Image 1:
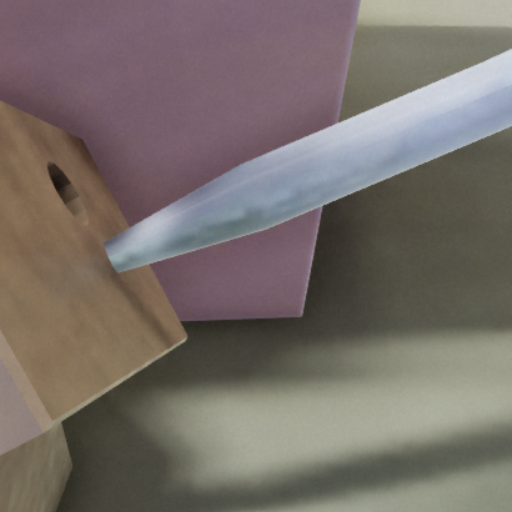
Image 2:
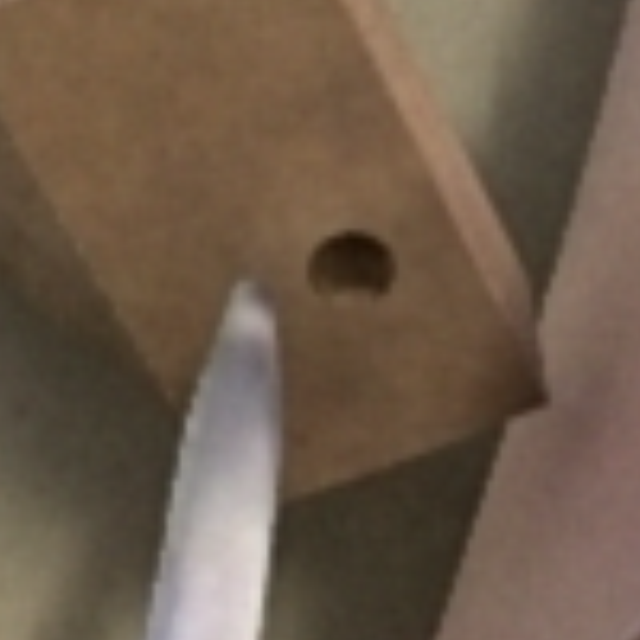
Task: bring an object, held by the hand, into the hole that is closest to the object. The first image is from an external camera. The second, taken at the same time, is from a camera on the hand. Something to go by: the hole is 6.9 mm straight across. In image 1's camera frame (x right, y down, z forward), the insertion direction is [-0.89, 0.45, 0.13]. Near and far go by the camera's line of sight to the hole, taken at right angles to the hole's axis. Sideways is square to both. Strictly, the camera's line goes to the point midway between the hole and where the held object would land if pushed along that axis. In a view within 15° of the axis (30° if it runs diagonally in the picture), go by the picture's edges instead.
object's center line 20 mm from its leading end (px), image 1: (300, 174)
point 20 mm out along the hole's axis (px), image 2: (349, 423)
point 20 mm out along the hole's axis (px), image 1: (248, 92)
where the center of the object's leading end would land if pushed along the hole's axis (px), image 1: (101, 263)
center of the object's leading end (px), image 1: (111, 258)
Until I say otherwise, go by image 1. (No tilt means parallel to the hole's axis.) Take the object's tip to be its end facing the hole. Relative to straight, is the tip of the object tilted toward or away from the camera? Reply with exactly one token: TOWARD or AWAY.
TOWARD
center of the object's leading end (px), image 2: (252, 297)
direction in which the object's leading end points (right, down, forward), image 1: [-0.92, 0.40, 0.02]
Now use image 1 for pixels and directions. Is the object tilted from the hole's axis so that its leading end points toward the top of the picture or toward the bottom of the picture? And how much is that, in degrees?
5° up
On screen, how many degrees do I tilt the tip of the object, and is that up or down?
5°, down
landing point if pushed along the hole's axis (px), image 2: (253, 289)
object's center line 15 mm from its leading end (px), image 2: (235, 430)
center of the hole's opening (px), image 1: (68, 193)
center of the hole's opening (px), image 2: (351, 269)
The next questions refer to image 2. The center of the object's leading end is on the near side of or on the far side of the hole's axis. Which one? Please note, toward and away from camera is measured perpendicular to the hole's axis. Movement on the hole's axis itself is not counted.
far side
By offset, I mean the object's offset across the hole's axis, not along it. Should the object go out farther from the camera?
No
